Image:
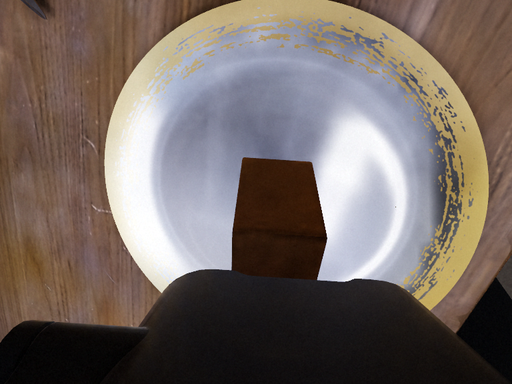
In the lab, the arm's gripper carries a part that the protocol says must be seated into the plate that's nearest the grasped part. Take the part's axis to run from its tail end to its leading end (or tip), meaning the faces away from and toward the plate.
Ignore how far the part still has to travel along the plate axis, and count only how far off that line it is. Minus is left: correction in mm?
-3 mm

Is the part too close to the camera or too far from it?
Too close

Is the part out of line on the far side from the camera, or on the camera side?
On the camera side, 7 mm.

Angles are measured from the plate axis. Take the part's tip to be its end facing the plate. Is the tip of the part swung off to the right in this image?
No.

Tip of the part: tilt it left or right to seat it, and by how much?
Right by 14°

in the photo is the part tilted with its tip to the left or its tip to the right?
left

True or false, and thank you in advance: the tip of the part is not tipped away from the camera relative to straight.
True

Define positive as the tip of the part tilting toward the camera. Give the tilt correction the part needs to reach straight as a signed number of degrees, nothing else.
-9

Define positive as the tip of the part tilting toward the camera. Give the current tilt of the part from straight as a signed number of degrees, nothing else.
9
